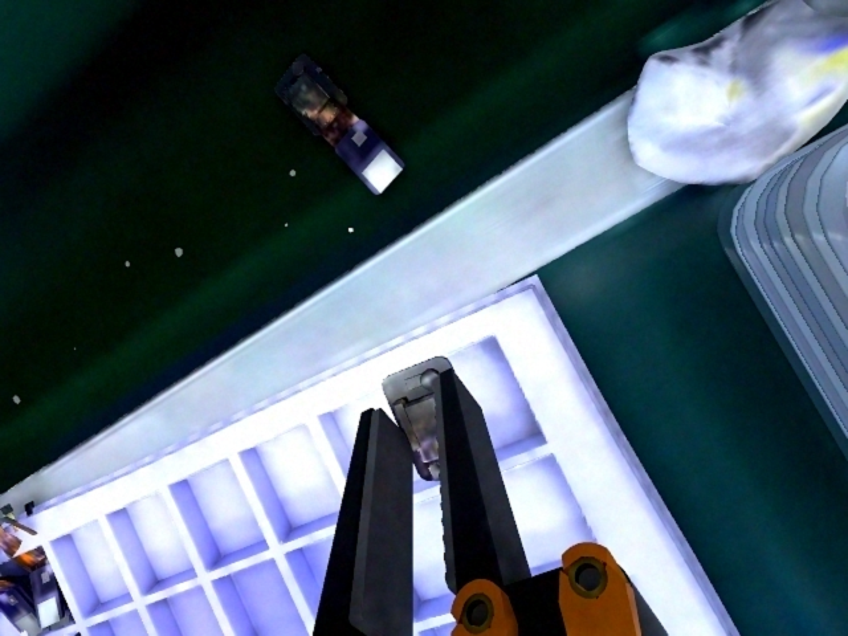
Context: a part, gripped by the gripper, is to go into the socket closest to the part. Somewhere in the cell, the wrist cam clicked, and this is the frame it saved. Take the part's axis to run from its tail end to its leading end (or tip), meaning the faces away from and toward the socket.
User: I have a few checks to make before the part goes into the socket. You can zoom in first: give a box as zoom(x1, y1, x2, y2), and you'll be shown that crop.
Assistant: zoom(290, 170, 610, 490)
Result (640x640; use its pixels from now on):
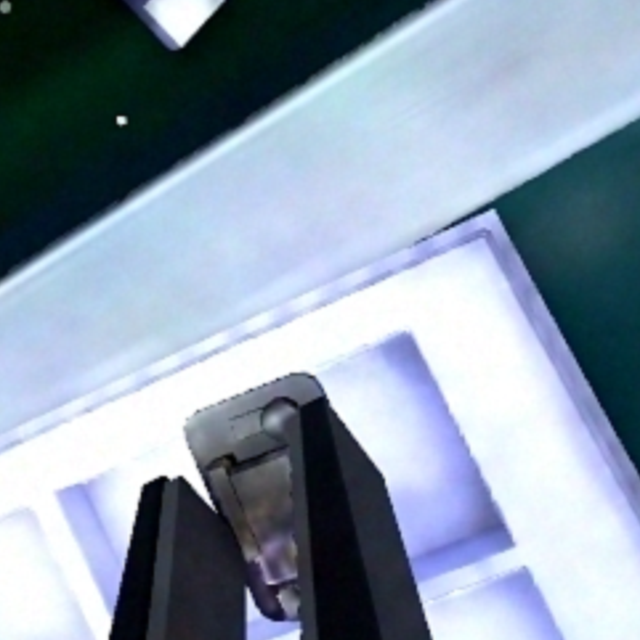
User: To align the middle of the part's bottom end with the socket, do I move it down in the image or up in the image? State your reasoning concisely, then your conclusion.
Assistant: Leading end at [289, 497], socket at [368, 474]
Gap along the axis ≈ 55.7 mm
Pushed straight in, it lands at [344, 425]
Its miss has a component of 46.6 px up in the image
Scale that way ≈ 4.19 px/mm
Offset = 46.6 / 4.19 = 11.1 mm
=> down
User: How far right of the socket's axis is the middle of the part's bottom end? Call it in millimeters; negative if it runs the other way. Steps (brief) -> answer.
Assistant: Leading end at [289, 497], socket at [368, 474]
Gap along the axis ≈ 55.7 mm
Pushed straight in, it lands at [344, 425]
Its miss has a component of 24.4 px left
Scale that way ≈ 4.26 px/mm
Offset = 24.4 / 4.26 = 5.7 mm
=> -5.7
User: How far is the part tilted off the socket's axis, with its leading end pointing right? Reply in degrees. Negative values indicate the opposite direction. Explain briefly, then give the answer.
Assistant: Leading end at [289, 497]
10 mm back along its center line: [276, 516]
If it were straight, that would be at [275, 515]
The difference has a component of 1.3 px right
At about 6.03 px/mm, that's 1.3 / 6.03 = 0.2 mm
Its tail end leans asin(0.2 / 10) = 1° that way, so its leading end points left
=> -1
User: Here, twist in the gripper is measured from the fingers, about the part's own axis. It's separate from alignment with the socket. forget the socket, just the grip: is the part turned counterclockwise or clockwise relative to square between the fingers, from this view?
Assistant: clockwise
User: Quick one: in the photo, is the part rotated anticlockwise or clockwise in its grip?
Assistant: It's rotated clockwise in its grip.
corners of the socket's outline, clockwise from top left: [230, 407], [407, 324], [517, 545], [331, 616]
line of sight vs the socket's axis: 18°
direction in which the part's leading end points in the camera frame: [0.23, -0.10, 0.97]
